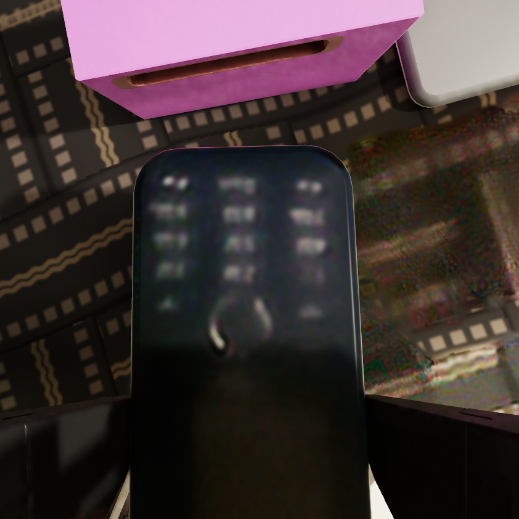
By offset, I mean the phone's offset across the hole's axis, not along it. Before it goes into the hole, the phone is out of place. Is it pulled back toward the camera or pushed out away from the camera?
Pulled back

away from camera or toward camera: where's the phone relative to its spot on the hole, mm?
toward camera, 9.6 mm

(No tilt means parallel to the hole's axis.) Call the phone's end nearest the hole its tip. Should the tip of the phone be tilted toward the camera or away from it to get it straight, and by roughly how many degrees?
Toward the camera, 12.6°

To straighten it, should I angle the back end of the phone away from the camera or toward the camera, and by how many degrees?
Away from the camera, 12.6 degrees

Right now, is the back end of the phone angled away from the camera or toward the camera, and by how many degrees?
Toward the camera, 12.6 degrees

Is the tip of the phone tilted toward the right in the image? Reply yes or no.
yes
